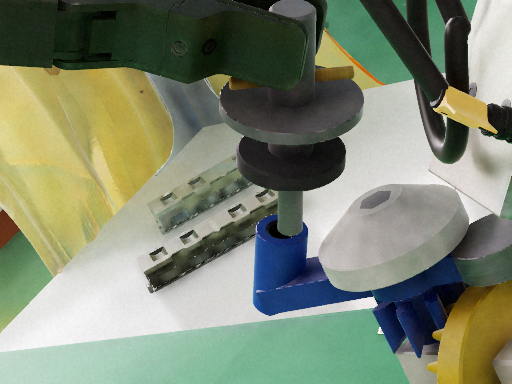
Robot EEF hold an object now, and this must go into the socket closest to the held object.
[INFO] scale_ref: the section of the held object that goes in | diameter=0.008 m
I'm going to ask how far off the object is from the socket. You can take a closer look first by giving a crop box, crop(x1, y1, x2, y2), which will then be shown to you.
crop(220, 170, 370, 320)
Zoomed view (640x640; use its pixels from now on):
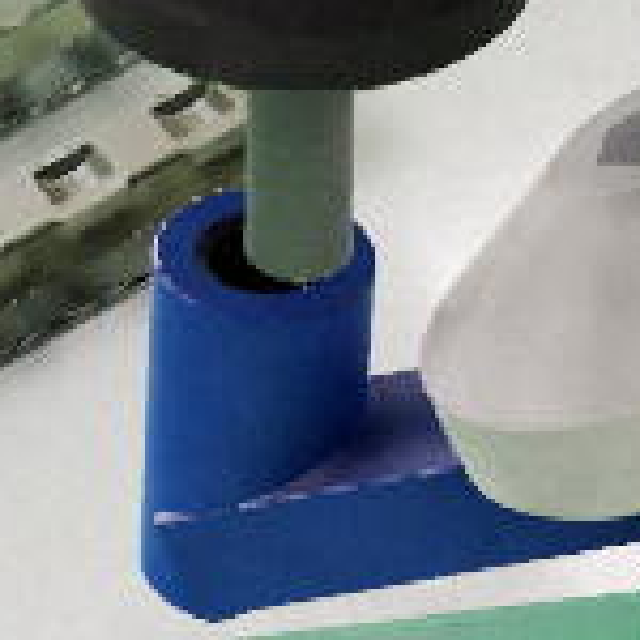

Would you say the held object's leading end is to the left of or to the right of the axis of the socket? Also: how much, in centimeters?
0.25 cm right

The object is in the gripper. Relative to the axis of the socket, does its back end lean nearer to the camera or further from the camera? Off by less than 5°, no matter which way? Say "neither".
neither

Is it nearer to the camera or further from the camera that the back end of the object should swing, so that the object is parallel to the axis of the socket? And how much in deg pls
2° nearer

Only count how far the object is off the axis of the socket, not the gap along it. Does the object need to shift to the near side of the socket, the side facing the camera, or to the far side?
far

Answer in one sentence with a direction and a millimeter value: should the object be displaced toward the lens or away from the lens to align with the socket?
It should be displaced 4.7 mm away from the lens.
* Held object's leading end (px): (299, 258)
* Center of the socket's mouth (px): (265, 254)
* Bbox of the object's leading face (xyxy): [246, 229, 352, 288]
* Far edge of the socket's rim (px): (266, 220)
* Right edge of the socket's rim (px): (323, 256)
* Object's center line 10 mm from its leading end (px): (300, 146)
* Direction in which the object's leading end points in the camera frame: [0.00, 0.84, 0.54]
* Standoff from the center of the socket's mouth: 0.31 cm
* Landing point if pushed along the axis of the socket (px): (298, 292)
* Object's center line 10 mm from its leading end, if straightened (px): (302, 149)
